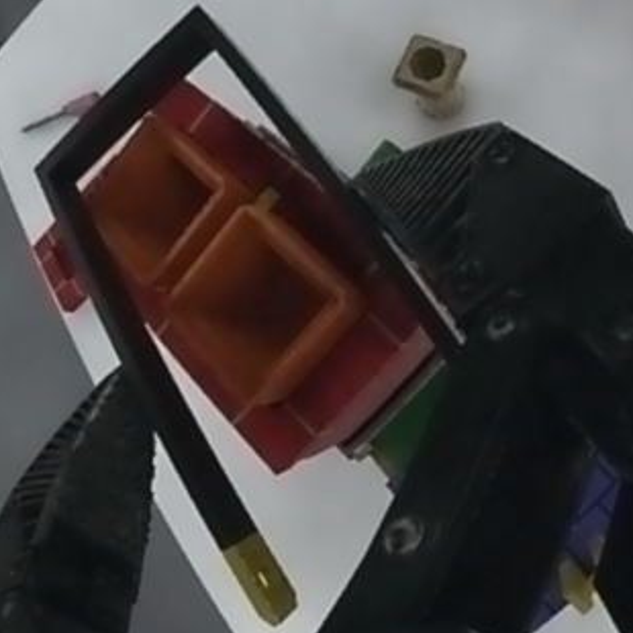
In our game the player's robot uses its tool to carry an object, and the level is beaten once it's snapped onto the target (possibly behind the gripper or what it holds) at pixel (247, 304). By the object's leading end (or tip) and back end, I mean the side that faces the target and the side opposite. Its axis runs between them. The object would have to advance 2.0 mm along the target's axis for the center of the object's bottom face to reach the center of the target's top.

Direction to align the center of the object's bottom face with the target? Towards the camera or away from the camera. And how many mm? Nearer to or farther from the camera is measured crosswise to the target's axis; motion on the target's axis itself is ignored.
Away, 3 mm

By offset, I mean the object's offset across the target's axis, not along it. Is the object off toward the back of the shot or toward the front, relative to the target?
Toward the front

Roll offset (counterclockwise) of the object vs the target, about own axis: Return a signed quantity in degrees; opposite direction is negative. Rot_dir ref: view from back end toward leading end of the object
-12

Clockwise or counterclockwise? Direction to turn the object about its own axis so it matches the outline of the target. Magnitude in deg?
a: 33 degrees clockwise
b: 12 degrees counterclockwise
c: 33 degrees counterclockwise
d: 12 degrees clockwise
b

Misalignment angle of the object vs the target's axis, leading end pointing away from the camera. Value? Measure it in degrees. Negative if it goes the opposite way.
0
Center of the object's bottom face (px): [254, 297]
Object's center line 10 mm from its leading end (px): [237, 294]
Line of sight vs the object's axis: 26 degrees
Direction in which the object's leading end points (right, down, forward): [0.49, 0.18, 0.86]
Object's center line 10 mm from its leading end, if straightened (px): [237, 294]
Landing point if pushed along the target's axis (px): [257, 298]
